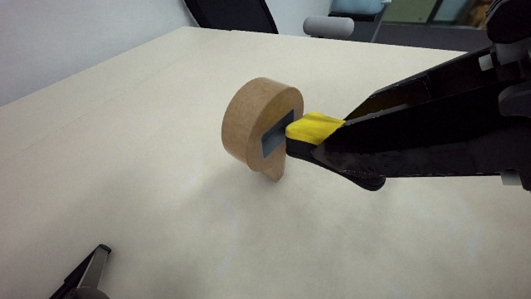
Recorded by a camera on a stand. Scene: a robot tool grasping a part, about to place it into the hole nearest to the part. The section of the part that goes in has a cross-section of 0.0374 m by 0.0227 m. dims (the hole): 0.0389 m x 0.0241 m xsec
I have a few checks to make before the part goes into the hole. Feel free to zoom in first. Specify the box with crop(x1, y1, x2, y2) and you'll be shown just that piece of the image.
crop(240, 80, 350, 190)
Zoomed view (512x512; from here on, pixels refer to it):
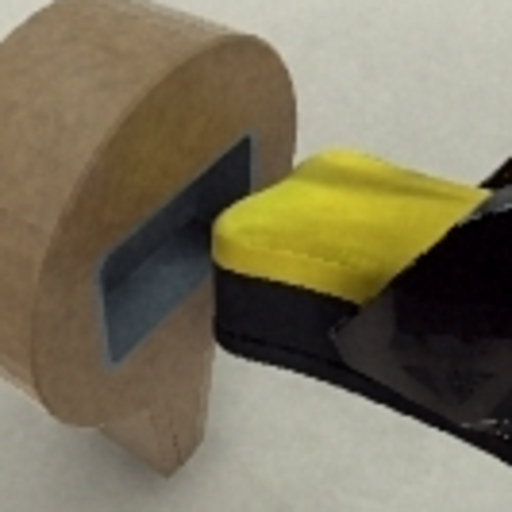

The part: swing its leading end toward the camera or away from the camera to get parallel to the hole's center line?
Toward

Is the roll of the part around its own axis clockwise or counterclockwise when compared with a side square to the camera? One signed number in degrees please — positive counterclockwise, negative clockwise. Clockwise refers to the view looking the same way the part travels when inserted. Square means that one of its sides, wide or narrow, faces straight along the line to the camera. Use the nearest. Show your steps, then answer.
Across its leading end, its midline runs from (261, 294) to (261, 179)
Square to the camera, that would run from (240, 301) to (283, 176)
So it's rolled about 34° counterclockwise
Answer: 34

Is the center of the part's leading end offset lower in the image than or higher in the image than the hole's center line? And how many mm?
Higher, 7.3 mm

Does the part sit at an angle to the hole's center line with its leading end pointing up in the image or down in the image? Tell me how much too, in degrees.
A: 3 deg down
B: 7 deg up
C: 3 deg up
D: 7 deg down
D

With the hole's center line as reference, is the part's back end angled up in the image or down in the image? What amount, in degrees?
Up, 7 deg

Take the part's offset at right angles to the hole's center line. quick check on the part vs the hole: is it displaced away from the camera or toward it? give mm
away from the camera, 10.9 mm

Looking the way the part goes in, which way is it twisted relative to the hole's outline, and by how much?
Clockwise, 11°

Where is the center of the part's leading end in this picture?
(261, 239)

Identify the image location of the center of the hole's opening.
(182, 249)

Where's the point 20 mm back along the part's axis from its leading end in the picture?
(368, 273)

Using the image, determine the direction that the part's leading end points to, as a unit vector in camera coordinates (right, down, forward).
[-0.72, -0.33, 0.61]

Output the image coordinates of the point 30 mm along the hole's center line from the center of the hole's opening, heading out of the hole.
(343, 333)

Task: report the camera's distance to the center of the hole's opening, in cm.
13.6 cm

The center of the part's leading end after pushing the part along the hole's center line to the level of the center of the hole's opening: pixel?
(227, 222)

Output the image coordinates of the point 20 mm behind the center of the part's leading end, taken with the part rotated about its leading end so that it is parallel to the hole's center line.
(366, 290)

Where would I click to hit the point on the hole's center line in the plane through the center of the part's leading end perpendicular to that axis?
(218, 267)
